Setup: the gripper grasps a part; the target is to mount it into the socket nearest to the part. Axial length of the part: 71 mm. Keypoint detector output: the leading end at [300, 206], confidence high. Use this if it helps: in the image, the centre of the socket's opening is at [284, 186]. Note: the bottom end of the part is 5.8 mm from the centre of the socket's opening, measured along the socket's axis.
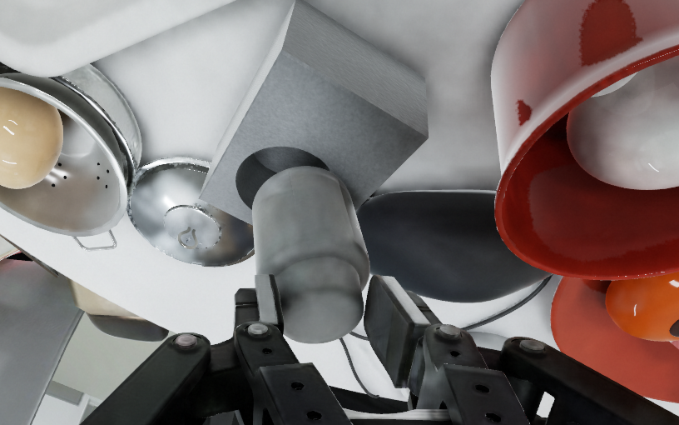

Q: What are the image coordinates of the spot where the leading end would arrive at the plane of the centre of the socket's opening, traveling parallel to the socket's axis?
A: [301, 197]
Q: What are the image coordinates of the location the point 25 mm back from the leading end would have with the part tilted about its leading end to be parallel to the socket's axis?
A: [293, 246]
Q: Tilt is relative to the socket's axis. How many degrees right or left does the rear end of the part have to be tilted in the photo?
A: 10.7° left.
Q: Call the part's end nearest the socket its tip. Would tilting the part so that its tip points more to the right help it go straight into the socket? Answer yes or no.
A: yes
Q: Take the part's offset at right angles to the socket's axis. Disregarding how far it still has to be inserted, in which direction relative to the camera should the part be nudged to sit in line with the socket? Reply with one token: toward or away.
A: toward
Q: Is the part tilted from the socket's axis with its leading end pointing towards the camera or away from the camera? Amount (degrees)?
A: 12.1 degrees away
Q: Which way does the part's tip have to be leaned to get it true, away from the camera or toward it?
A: Toward
